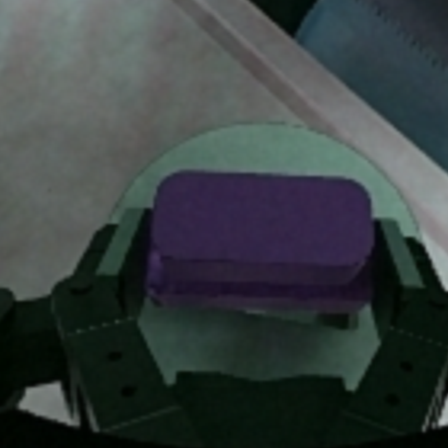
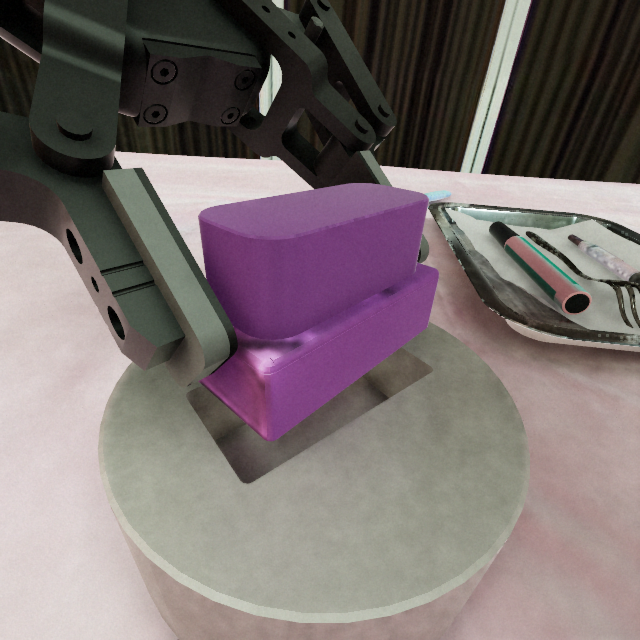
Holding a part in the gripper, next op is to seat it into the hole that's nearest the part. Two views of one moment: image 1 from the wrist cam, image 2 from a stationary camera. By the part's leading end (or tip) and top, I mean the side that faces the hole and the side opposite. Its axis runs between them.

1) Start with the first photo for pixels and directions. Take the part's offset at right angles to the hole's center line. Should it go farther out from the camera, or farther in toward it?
Farther out from the camera, 1.8 mm.
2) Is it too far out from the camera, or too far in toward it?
Too far in toward the camera, 1.8 mm.
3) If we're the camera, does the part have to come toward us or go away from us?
away from us
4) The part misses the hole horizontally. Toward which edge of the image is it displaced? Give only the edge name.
left
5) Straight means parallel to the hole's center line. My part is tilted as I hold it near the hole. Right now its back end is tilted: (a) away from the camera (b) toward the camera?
b
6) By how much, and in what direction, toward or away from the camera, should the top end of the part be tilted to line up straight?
2° away from the camera
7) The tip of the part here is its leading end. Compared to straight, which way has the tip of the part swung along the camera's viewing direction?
Away from the camera
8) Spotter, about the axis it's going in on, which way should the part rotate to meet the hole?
Clockwise
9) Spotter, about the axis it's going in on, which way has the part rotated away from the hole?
Counterclockwise
